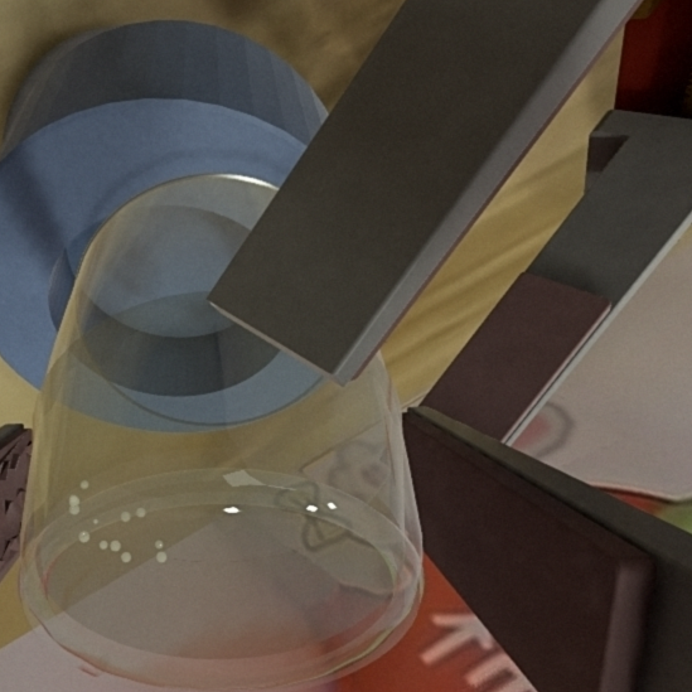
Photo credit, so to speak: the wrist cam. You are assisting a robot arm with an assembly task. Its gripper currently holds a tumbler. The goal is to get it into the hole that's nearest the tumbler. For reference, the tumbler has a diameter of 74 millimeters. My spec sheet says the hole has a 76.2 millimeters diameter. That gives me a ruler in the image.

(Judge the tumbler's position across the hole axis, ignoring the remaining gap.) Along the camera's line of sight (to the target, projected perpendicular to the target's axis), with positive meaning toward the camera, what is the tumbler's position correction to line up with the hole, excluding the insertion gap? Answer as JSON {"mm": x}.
{"mm": -16.2}

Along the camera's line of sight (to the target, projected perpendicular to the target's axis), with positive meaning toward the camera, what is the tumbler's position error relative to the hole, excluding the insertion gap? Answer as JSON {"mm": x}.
{"mm": 16.2}

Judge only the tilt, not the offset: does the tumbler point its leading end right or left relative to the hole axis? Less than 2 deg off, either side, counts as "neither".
neither

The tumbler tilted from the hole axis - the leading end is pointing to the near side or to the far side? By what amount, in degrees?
far side, 12 deg

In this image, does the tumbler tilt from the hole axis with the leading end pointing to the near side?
no

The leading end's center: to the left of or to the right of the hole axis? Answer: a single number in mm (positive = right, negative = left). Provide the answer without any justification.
11.8
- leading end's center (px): x=213, y=320
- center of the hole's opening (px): x=172, y=318
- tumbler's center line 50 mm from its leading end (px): x=216, y=450
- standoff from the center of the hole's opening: 18.6 mm
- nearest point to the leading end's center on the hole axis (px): x=170, y=361
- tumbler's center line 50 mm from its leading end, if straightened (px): x=216, y=484
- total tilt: 12 deg
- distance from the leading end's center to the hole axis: 20.1 mm
